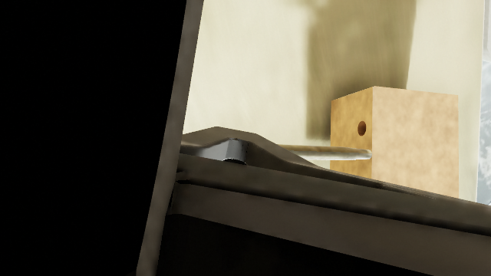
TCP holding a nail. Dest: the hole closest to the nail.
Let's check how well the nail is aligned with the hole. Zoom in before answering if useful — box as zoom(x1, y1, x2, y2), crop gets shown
zoom(280, 90, 410, 220)
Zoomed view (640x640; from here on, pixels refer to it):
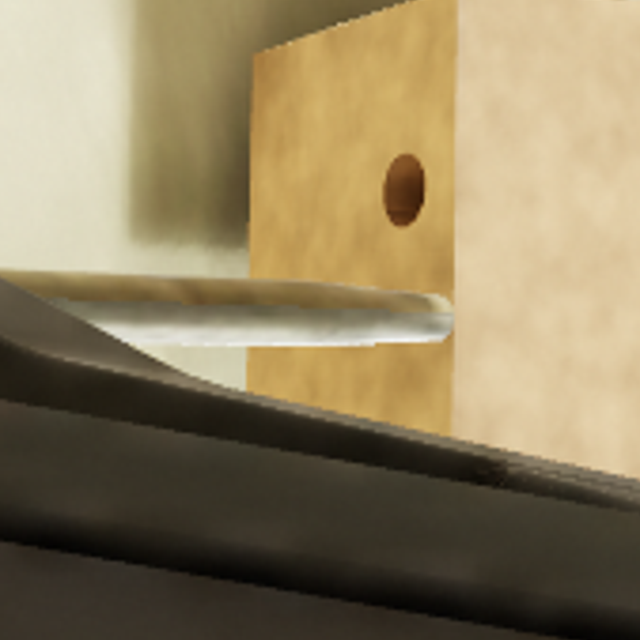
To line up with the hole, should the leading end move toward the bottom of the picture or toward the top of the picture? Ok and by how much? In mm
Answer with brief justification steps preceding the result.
Leading end at (438, 317), hole at (404, 190)
Gap along the axis ≈ 0.7 mm
Pushed straight in, it lands at (447, 317)
Its miss has a component of 124.5 px toward the bottom of the picture
Scale that way ≈ 13.44 px/mm
Offset = 124.5 / 13.44 = 9.3 mm
So: 9.3 mm up
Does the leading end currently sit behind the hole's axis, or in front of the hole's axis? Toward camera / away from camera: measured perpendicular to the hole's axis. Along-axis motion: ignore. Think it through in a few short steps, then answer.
Leading end at (438, 317), hole at (404, 190)
Gap along the axis ≈ 0.7 mm
Pushed straight in, it lands at (447, 317)
Its miss has a component of 52.0 px toward the viewer
Scale that way ≈ 7.69 px/mm
Offset = 52.0 / 7.69 = 6.8 mm
So: in front
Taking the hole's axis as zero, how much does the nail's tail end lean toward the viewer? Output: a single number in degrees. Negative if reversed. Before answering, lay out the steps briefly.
If it were straight, the nail would be seen about 57° from end-on
It's seen about 46° from end-on
Its tail end leans 57 - 46 = 11° toward the viewer, so its leading end points away from the viewer
So: +11
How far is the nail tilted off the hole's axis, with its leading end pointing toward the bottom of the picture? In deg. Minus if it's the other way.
-1
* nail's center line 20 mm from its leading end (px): (212, 310)
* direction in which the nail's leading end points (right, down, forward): [0.90, 0.04, 0.42]
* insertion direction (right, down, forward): [0.97, 0.06, 0.25]
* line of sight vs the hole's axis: 58 degrees
